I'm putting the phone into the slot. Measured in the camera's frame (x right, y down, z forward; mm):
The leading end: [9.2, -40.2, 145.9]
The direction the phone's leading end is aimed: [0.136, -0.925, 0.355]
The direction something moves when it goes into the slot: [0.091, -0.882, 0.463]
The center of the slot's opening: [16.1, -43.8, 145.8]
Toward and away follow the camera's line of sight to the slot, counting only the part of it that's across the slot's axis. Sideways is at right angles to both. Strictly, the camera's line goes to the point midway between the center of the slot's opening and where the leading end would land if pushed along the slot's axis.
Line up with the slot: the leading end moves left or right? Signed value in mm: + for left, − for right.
-7
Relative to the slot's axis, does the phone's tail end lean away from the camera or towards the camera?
away
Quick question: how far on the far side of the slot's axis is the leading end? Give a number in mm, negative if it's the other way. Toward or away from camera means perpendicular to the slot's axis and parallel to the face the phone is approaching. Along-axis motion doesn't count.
2
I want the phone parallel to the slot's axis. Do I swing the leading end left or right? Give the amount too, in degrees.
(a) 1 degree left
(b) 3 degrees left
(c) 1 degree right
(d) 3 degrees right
b
